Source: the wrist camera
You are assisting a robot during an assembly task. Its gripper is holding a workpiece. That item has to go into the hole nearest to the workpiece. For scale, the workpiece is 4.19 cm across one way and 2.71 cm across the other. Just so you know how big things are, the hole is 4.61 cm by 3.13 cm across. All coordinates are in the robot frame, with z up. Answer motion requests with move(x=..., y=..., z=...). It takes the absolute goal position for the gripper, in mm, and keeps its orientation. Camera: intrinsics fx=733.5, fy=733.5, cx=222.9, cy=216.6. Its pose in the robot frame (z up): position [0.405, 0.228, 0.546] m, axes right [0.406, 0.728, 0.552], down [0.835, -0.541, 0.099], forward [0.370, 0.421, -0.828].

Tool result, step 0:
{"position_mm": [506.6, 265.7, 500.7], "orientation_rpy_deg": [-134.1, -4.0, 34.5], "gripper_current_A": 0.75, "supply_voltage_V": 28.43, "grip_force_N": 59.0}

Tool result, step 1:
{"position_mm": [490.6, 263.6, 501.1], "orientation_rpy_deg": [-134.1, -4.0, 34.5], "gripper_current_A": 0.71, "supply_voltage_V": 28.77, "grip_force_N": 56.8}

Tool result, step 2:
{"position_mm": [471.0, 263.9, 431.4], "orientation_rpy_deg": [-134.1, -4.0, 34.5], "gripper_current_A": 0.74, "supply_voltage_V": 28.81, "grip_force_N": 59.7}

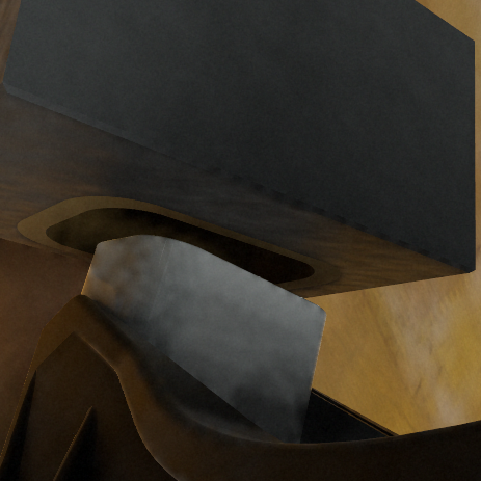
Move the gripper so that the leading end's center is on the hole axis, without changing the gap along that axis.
move(x=466.4, y=259.4, z=430.0)

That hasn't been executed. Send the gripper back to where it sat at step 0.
move(x=506.6, y=265.7, z=500.7)
